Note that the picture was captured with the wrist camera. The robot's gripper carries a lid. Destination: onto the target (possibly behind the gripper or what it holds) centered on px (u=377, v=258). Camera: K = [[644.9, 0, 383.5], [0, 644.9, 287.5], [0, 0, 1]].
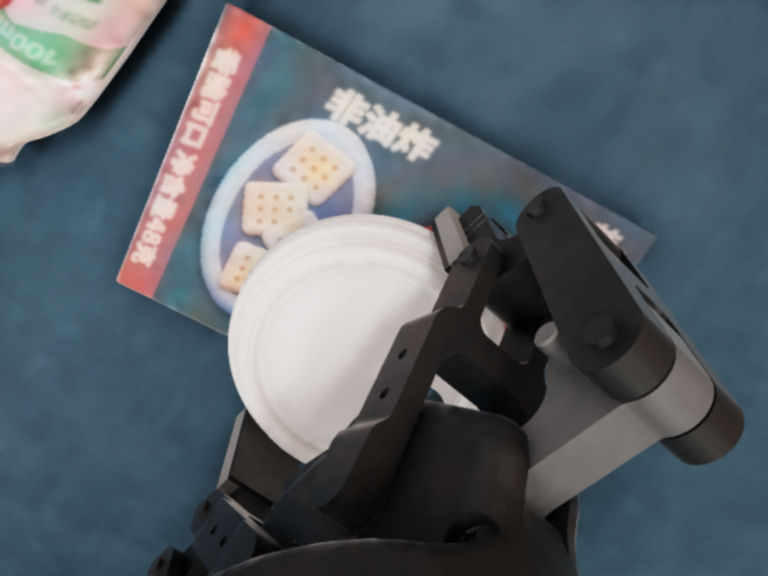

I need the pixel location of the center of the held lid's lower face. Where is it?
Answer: [365, 349]
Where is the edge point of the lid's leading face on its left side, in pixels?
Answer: [231, 320]
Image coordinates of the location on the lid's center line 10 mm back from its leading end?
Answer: [361, 363]
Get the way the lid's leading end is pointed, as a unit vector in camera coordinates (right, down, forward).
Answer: [0.09, -0.31, 0.95]
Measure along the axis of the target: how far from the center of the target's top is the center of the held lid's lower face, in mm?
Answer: Hard to tell when looking along the axis: probably 16 to 38 mm. A side view would settle it.
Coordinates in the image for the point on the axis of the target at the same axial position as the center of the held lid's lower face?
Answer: [374, 273]
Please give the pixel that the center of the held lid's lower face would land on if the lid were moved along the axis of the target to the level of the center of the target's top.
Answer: [369, 328]
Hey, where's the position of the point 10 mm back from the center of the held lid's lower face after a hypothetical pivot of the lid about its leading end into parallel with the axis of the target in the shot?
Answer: [363, 362]
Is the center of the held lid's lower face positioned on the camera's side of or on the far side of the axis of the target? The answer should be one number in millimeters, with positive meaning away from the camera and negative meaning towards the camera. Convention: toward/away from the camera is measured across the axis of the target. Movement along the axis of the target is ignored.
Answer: 23.7
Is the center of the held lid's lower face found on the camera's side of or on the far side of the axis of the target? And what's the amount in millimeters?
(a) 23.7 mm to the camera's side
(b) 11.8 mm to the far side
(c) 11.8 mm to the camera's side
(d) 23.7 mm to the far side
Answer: d
